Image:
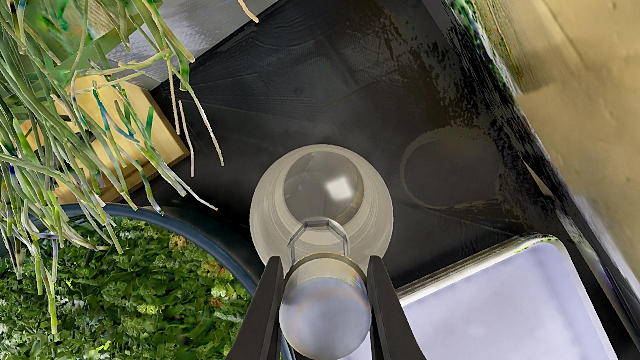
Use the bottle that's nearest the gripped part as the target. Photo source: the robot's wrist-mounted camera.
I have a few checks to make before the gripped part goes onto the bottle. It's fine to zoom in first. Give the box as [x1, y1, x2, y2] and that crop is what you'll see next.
[260, 170, 450, 360]
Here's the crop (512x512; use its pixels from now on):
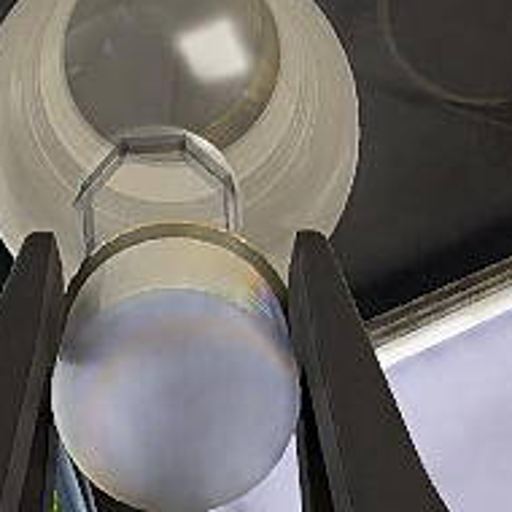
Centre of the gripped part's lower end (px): [176, 334]
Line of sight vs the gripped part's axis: 25.5 deg
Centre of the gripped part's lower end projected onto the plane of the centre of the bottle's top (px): [176, 310]
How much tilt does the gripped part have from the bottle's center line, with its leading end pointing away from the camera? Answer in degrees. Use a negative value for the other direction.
-4.0
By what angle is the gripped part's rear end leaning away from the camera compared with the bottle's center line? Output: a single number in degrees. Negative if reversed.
4.0
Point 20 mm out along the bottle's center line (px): [152, 279]
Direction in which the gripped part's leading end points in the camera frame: [0.02, -0.13, 0.99]
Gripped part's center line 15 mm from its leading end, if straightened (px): [176, 382]
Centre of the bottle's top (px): [156, 234]
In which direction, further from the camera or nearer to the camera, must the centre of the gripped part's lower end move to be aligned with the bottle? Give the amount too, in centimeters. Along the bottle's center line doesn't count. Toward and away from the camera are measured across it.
Nearer, 1.12 cm
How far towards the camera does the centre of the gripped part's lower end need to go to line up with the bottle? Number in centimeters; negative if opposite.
1.12
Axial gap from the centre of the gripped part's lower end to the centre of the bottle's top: 0.90 cm
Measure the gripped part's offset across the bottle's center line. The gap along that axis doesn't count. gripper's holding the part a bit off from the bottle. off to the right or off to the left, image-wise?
to the right
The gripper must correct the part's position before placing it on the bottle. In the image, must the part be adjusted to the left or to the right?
To the left
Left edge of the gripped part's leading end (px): [56, 329]
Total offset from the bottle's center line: 1.16 cm
